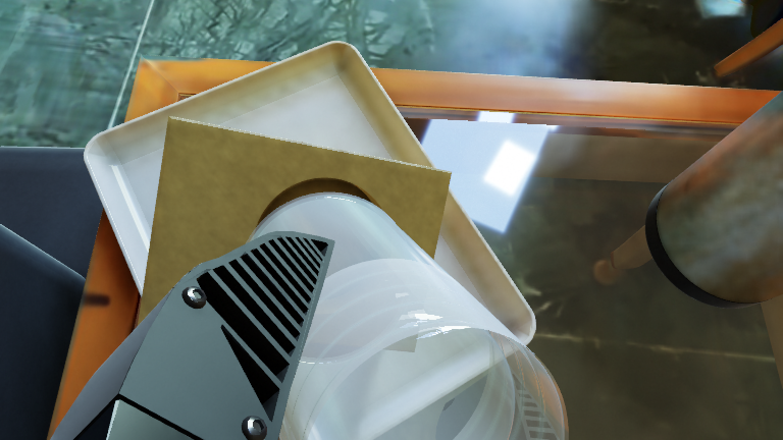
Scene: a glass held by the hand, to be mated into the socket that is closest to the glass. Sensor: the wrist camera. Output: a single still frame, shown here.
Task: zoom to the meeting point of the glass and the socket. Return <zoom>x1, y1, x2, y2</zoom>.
<zoom>190, 60, 570, 440</zoom>
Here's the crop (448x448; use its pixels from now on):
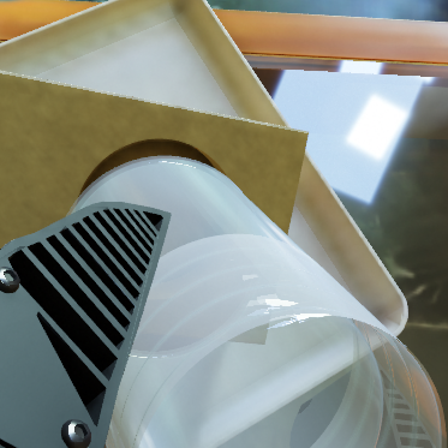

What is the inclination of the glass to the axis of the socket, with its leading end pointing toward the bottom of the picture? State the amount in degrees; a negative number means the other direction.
0

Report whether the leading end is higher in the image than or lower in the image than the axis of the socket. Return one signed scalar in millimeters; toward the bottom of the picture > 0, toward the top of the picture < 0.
0

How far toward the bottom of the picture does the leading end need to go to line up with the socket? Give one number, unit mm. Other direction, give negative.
0

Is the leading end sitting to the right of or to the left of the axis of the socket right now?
Left

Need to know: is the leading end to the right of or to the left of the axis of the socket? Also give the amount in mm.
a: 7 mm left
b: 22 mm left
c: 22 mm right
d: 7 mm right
a

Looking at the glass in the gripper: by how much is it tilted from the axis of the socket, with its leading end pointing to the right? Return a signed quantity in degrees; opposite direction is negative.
-1

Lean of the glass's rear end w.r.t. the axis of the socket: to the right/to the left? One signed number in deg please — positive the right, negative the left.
1

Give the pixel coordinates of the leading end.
(162, 258)

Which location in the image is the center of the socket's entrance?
(159, 220)

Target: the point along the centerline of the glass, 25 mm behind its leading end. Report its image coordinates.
(176, 280)

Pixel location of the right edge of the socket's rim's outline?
(238, 216)

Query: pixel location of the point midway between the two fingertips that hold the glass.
(235, 306)

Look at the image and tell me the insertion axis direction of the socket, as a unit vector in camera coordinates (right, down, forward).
[-0.25, -0.16, 0.95]

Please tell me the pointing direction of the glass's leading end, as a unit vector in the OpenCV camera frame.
[-0.27, -0.15, 0.95]

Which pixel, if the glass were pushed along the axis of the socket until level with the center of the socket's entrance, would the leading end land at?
(142, 220)
